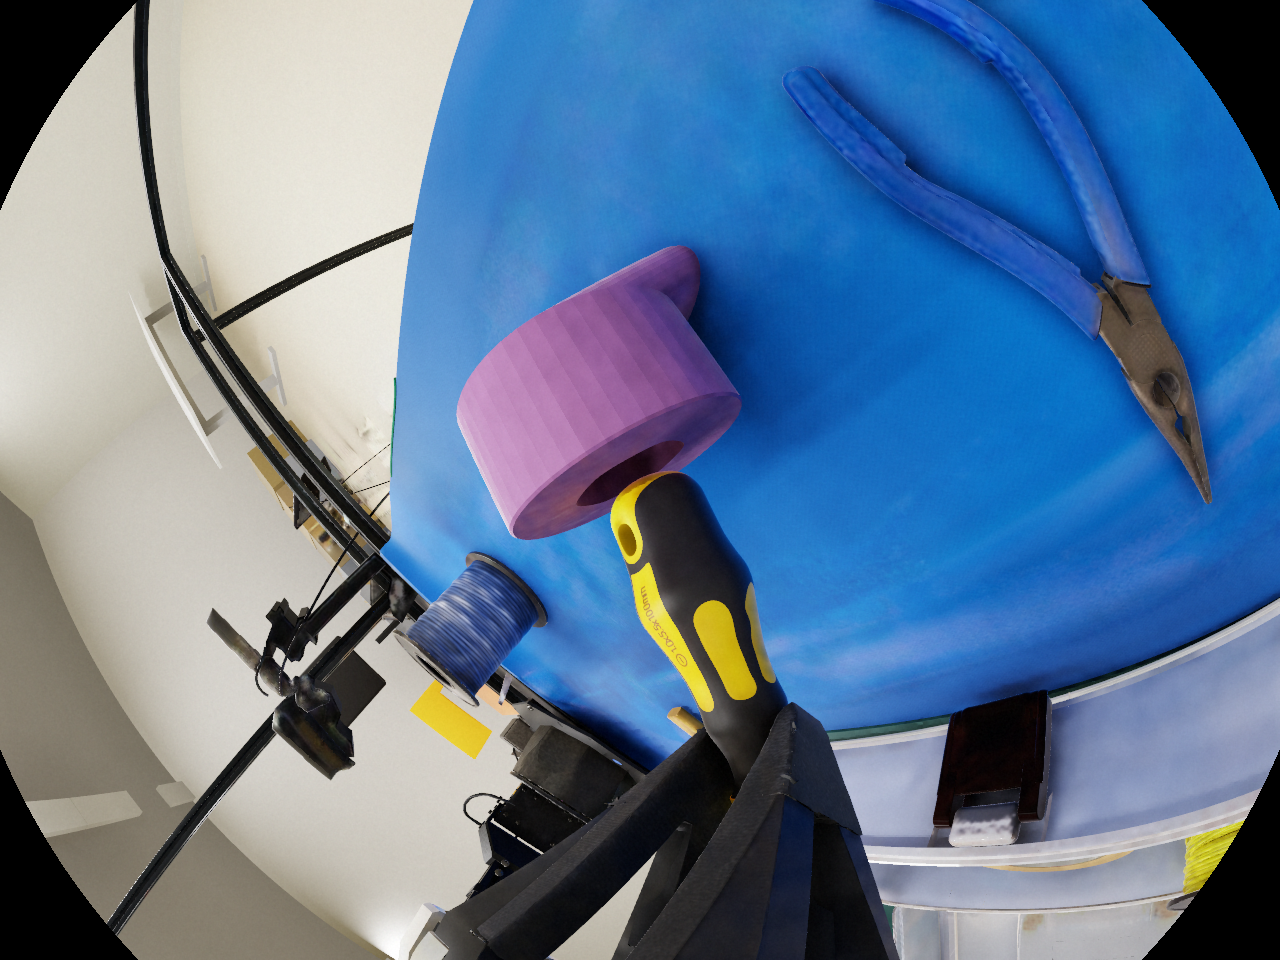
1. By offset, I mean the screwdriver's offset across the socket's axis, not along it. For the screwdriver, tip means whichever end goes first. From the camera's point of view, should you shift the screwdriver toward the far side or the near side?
The near side

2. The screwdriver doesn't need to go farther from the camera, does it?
No, it doesn't.

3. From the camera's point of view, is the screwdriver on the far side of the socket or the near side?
The far side

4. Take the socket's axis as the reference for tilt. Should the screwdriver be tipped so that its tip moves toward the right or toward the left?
Its tip should move toward the left.

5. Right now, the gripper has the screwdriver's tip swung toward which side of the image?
Right

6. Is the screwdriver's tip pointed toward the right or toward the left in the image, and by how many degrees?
Toward the right, 7°

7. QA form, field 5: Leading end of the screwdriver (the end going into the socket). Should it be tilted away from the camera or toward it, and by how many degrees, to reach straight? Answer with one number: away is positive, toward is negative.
-7°

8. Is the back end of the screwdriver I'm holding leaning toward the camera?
Yes.

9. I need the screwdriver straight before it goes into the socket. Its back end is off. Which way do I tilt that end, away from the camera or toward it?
Away from the camera.

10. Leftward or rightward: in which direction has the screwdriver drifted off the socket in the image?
Rightward

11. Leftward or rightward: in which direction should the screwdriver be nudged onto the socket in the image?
Leftward

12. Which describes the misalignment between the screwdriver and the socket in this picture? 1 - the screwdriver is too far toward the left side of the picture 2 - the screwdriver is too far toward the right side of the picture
2
